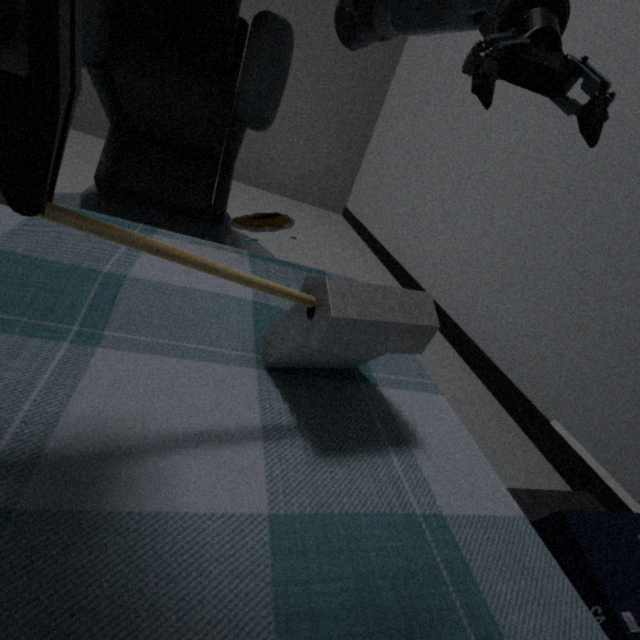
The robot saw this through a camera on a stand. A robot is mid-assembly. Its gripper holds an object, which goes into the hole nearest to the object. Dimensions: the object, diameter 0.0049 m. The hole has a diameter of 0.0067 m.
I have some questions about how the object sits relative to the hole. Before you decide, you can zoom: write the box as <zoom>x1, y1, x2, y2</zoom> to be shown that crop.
<zoom>260, 250, 360, 350</zoom>
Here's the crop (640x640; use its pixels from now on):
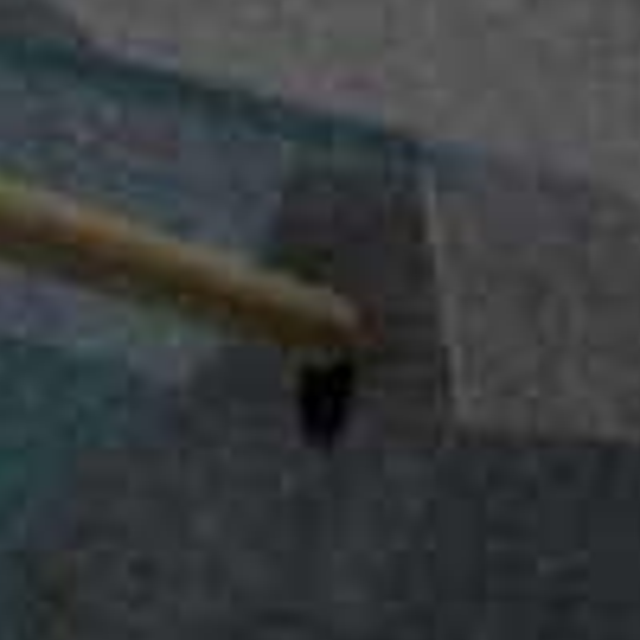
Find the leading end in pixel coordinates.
(338,336)
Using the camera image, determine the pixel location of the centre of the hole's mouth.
(324,391)
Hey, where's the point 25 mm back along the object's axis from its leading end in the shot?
(1,219)
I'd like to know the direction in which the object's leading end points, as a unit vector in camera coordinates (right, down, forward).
[0.81, 0.26, 0.53]
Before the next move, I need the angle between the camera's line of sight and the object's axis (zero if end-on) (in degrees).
60°
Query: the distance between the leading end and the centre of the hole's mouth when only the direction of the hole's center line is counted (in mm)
0.4 mm
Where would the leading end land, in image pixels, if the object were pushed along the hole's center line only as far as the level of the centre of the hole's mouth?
(344,337)
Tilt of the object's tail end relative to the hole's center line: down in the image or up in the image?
up
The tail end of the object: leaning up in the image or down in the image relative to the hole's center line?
up
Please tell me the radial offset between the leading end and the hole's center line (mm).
4.2 mm
